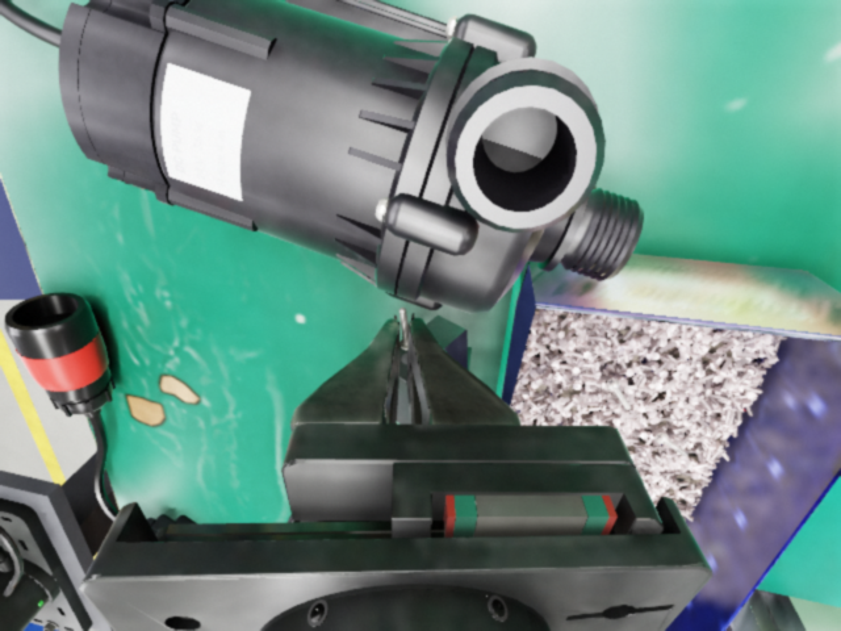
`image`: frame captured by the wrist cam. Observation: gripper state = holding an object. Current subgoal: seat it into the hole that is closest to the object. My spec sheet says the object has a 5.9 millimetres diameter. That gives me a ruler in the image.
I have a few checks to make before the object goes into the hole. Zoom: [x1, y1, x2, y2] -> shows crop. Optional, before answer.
[340, 260, 480, 400]
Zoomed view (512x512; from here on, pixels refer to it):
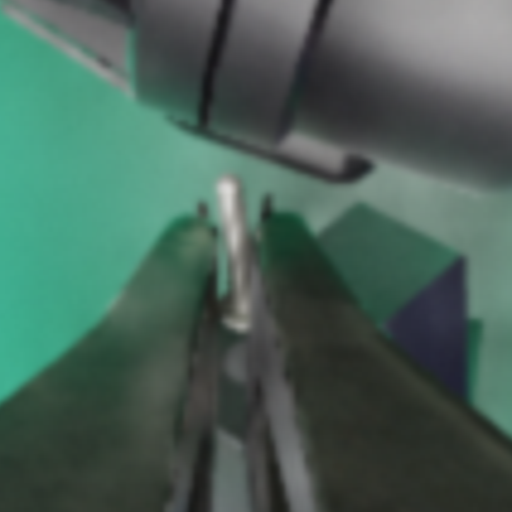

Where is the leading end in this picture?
(248, 318)

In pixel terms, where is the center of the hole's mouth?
(255, 360)

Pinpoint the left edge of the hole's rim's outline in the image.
(222, 364)

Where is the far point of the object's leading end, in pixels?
(245, 298)

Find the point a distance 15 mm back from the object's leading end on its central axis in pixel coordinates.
(232, 212)

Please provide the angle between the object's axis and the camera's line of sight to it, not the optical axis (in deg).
45

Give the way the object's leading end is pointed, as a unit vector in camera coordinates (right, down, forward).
[0.08, 0.75, 0.66]

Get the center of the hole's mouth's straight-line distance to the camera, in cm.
17.5 cm

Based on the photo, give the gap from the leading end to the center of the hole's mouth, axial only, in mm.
2

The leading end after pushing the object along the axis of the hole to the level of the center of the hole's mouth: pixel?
(250, 334)

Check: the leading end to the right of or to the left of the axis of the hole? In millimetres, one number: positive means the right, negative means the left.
0

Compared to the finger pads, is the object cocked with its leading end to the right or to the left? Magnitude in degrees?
7° right

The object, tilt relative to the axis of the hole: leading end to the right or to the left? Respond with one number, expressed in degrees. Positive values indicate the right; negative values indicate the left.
+1

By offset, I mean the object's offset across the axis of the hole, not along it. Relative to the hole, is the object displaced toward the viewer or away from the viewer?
Away from the viewer
